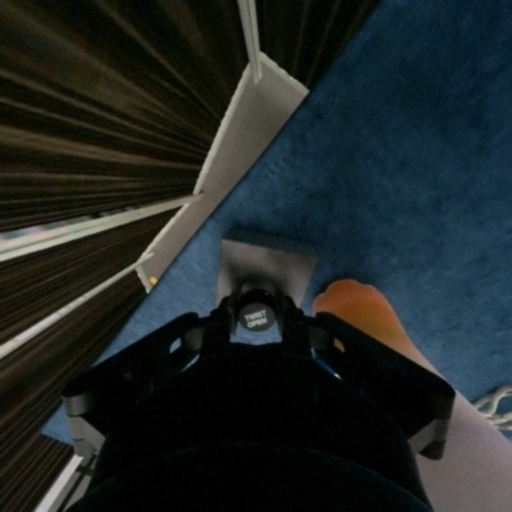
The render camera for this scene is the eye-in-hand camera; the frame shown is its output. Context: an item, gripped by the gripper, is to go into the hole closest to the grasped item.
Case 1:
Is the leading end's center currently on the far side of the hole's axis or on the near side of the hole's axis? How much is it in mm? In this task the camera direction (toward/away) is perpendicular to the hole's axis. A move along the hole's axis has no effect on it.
0.1 mm to the far side

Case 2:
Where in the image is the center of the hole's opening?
(258, 295)

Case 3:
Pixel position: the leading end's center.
(257, 304)

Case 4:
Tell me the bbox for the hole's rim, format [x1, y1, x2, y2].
[239, 279, 276, 309]

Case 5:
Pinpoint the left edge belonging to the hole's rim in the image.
(239, 292)

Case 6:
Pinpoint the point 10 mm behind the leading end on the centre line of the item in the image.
(257, 312)

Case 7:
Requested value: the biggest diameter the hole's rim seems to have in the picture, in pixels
37

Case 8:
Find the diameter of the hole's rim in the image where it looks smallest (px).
29

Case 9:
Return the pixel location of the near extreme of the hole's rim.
(260, 279)

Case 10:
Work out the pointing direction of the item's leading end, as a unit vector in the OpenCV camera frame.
[0.01, -0.38, 0.92]

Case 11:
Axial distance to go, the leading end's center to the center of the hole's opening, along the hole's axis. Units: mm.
12.6 mm

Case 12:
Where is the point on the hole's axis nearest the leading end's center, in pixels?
(257, 304)
